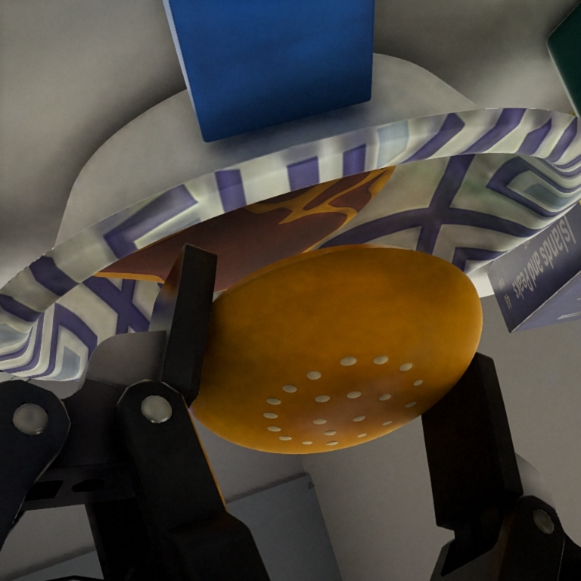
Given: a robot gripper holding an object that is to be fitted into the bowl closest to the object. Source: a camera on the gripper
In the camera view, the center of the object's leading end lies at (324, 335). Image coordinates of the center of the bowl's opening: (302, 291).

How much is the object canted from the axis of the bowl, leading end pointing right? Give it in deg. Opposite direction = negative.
2
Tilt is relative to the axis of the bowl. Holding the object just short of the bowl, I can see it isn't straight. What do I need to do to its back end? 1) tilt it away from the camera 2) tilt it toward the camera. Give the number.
1
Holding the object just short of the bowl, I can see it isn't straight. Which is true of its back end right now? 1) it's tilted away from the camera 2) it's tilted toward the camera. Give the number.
2
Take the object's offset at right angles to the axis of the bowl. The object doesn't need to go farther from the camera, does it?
Yes, it does.
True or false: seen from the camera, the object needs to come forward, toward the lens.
False
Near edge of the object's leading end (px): (299, 246)
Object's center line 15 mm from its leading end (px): (339, 390)
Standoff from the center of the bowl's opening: 13.7 mm
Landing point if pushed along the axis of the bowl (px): (307, 282)
